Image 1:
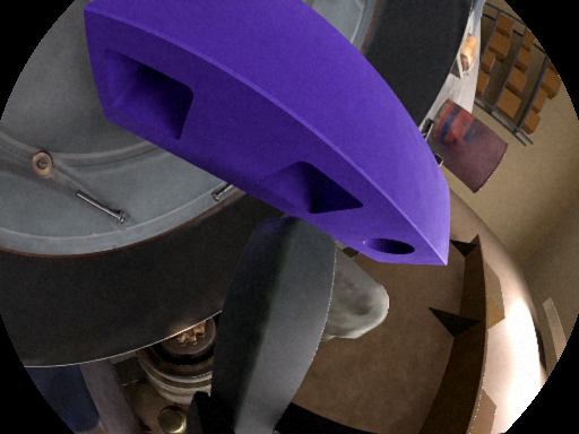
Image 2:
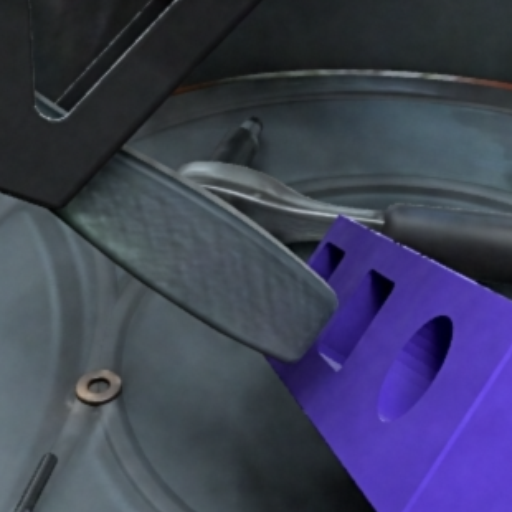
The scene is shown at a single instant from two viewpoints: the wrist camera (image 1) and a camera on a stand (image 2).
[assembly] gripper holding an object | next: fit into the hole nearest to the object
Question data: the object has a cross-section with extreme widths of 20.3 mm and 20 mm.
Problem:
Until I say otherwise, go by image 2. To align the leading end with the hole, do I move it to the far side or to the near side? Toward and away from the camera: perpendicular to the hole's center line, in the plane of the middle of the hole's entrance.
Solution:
Far side
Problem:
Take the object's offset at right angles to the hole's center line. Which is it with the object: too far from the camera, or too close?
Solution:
Too close to the camera, 4 mm.
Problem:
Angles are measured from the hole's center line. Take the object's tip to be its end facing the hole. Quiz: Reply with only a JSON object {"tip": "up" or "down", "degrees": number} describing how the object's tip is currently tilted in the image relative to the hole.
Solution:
{"tip": "down", "degrees": 2}
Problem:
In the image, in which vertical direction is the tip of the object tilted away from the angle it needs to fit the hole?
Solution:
Down
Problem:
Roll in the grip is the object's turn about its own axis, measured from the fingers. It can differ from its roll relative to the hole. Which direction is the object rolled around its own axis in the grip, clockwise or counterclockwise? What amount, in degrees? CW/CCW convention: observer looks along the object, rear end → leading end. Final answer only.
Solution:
3° clockwise
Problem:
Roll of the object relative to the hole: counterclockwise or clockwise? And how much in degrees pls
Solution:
3° clockwise
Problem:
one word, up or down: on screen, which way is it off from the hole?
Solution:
down
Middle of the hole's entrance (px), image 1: [308, 193]
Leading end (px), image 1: [298, 225]
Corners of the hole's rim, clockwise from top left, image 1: [254, 182], [303, 158], [366, 206], [311, 214]
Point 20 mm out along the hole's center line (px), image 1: [285, 270]
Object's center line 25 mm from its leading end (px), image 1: [272, 314]
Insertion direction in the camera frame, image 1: [0.29, -0.91, 0.29]
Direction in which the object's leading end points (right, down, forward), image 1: [0.27, -0.91, 0.31]
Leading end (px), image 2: [316, 328]
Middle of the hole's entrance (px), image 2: [354, 318]
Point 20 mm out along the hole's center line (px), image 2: [273, 266]
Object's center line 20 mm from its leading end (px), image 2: [232, 273]
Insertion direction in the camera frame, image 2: [0.76, 0.52, 0.40]
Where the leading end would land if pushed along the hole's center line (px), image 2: [343, 345]
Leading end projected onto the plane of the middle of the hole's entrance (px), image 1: [305, 202]
